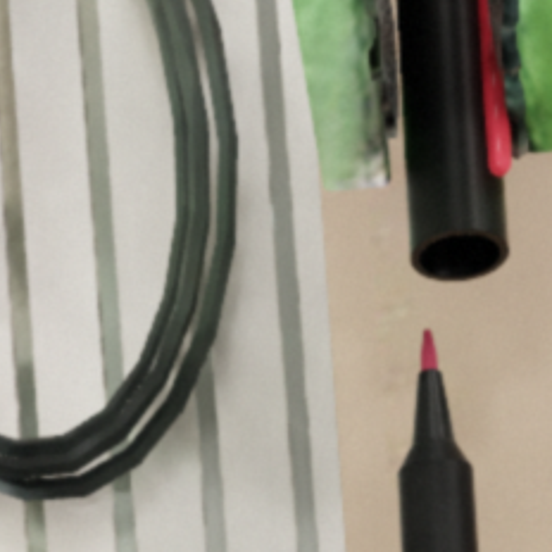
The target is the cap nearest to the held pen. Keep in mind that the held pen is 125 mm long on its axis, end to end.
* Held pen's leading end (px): (427, 329)
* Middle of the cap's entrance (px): (459, 256)
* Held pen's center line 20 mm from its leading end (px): (437, 507)
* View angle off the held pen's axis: 65.8 degrees
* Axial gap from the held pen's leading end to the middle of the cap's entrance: 5.8 mm
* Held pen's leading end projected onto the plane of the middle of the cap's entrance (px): (423, 277)

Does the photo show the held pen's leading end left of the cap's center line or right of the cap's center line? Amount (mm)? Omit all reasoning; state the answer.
Left, 4.1 mm

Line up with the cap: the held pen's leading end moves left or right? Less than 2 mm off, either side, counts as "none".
Right

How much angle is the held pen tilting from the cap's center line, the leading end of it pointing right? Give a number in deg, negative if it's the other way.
0.4

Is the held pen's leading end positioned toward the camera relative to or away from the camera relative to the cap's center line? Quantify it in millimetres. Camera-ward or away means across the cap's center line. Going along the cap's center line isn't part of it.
Away, 3.8 mm

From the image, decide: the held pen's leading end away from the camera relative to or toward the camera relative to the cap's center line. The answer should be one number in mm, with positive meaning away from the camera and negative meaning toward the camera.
3.8

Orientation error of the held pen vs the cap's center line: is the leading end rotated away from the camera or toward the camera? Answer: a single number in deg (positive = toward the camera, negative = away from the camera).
1.1
